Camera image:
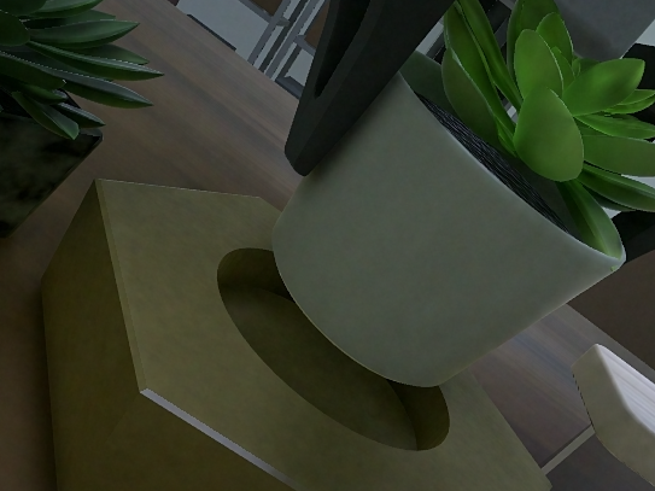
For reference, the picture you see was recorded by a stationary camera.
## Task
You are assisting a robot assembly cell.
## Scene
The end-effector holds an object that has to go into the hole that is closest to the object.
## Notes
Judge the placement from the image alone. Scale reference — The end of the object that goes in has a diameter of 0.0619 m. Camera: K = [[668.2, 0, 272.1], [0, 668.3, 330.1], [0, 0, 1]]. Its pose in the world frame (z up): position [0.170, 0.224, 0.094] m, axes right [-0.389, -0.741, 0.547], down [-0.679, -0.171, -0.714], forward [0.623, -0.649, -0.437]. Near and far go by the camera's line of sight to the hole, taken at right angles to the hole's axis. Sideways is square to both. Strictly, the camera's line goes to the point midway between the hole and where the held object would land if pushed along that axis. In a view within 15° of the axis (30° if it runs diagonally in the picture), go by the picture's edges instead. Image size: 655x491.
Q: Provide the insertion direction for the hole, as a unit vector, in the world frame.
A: [0.00, 0.00, -1.00]
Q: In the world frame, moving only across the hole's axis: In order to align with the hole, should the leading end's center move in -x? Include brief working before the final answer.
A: Move right ≈ 1.9 mm, along [-0.78, -0.63, 0.00]
Move away from the camera ≈ -18.9 mm, along [0.63, -0.78, 0.00]
x: 1.9 × -0.78 + -18.9 × 0.63 = -13.4 mm
Final answer: yes
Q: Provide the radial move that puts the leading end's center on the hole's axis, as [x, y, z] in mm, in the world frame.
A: [-13.4, 13.5, 0.0]
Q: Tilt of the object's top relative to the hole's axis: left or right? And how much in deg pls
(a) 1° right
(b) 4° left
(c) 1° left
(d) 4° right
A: d
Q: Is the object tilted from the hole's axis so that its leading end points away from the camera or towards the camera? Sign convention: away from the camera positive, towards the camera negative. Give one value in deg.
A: 6
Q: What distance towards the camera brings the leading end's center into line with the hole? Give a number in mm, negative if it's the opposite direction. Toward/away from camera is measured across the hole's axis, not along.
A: 18.9
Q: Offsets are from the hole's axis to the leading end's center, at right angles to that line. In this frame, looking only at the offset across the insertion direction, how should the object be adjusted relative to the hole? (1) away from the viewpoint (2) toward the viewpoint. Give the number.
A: 2
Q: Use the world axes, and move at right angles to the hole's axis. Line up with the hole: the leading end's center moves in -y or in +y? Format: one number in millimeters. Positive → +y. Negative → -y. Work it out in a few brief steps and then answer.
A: Move right ≈ 1.9 mm, along [-0.78, -0.63, 0.00]
Move away from the camera ≈ -18.9 mm, along [0.63, -0.78, 0.00]
y: 1.9 × -0.63 + -18.9 × -0.78 = 13.5 mm
Final answer: 13.5
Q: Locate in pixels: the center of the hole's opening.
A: (338, 339)
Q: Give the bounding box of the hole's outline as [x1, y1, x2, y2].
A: [217, 248, 449, 450]
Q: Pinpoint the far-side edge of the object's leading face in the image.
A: (390, 266)
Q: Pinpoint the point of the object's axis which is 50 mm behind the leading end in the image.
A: (505, 149)
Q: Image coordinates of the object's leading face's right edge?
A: (445, 375)
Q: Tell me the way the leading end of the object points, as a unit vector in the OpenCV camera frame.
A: [-0.56, 0.63, 0.54]
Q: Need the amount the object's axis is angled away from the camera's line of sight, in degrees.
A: 65°
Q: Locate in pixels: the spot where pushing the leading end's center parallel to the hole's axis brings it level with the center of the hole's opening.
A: (350, 312)
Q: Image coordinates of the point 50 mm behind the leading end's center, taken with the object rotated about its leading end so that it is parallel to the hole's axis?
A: (494, 137)
